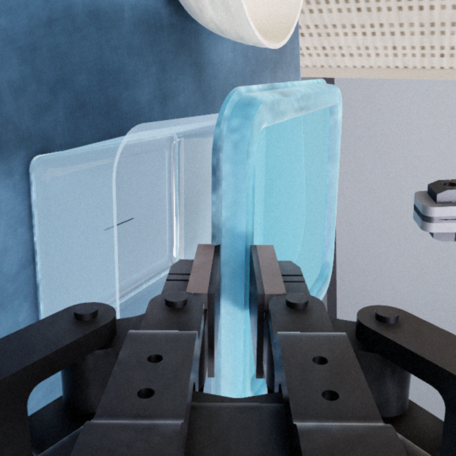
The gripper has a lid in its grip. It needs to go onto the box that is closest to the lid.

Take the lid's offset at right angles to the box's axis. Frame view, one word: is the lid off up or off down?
up
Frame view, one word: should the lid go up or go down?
down
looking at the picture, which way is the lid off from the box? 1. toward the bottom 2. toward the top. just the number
2
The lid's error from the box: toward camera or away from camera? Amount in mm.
Toward camera, 5 mm.
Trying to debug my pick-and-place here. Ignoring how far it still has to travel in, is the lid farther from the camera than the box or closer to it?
Closer
